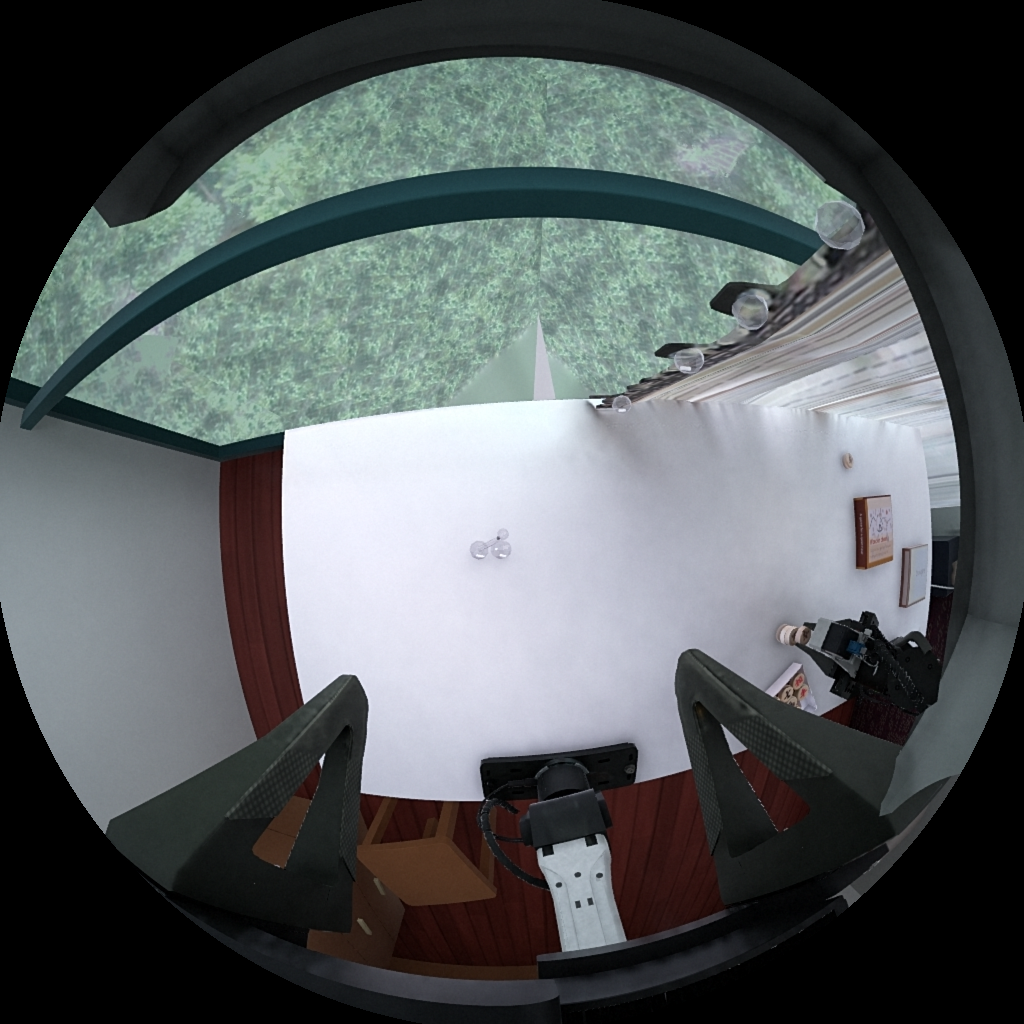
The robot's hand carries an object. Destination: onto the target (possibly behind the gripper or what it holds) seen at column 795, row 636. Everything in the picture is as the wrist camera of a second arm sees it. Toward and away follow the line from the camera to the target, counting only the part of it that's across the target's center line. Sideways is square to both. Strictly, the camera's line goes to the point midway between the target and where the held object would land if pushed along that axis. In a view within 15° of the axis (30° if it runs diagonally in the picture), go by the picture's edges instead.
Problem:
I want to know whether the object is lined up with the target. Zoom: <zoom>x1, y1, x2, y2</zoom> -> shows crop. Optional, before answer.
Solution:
<zoom>760, 580, 860, 680</zoom>
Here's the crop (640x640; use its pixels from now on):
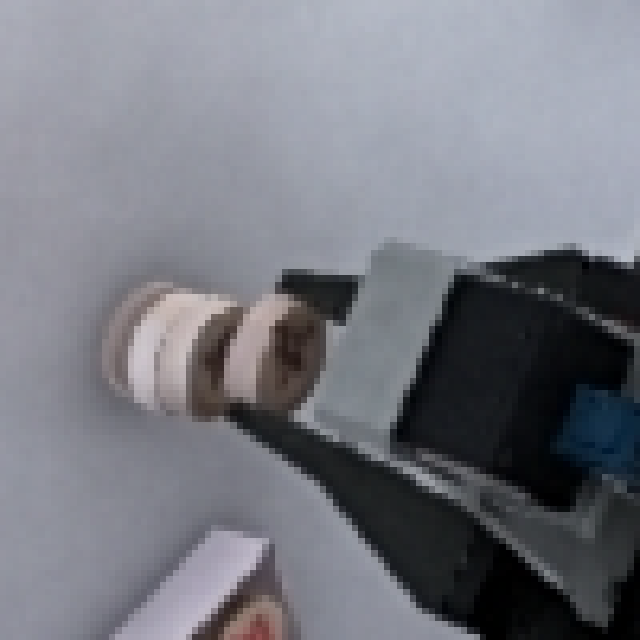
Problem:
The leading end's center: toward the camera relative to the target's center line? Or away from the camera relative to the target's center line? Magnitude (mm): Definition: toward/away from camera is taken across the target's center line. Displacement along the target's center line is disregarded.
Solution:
Hard to tell from this view: somewhere between 6.0 mm toward and 4.0 mm away. I'd look again from closer, or from another side.
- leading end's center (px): [262, 351]
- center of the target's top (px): [224, 364]
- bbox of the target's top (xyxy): [183, 306, 262, 421]
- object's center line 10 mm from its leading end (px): [293, 362]
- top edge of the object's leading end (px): [283, 292]
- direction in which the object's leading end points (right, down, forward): [-0.04, 0.03, 1.00]
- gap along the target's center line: 11.8 mm
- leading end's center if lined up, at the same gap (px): [259, 377]
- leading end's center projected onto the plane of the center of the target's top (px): [226, 339]
